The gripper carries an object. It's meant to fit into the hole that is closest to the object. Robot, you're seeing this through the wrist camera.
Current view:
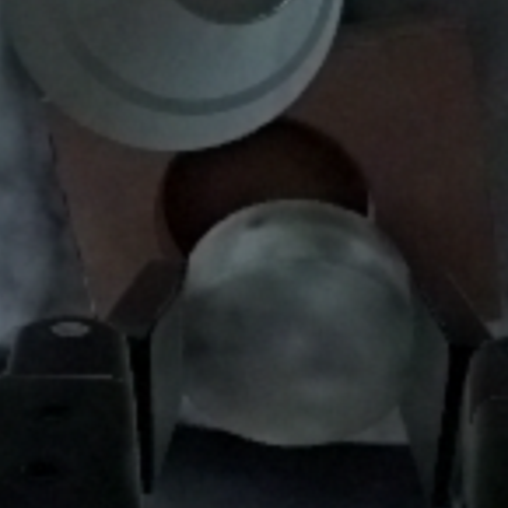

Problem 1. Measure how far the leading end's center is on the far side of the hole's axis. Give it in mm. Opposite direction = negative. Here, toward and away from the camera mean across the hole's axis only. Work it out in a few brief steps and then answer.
Leading end at (296, 297), hole at (262, 221)
Gap along the axis ≈ 11.6 mm
Pushed straight in, it lands at (296, 268)
Its miss has a component of 44.5 px away from the camera
Scale that way ≈ 5.39 px/mm
Offset = 44.5 / 5.39 = 8.3 mm
Final answer: 8.3

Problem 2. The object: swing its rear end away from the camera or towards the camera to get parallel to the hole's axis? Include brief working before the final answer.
Leading end at (296, 297)
10 mm back along its center line: (294, 336)
If it were straight, that would be at (295, 326)
The difference has a component of 10.6 px away from the camera
At about 5.82 px/mm, that's 10.6 / 5.82 = 1.8 mm
Its rear end leans asin(1.8 / 10) = 10° that way, so its leading end points towards the camera
Final answer: Towards

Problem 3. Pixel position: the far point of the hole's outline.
(256, 319)

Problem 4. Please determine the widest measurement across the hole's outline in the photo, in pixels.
220 px

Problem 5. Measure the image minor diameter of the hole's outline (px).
203 px

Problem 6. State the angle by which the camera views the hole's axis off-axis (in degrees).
21°

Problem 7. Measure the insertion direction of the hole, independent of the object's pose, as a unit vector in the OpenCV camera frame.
[0.07, -0.15, 0.99]

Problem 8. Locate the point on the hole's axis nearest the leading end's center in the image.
(259, 247)

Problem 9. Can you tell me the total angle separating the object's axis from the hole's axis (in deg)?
11°
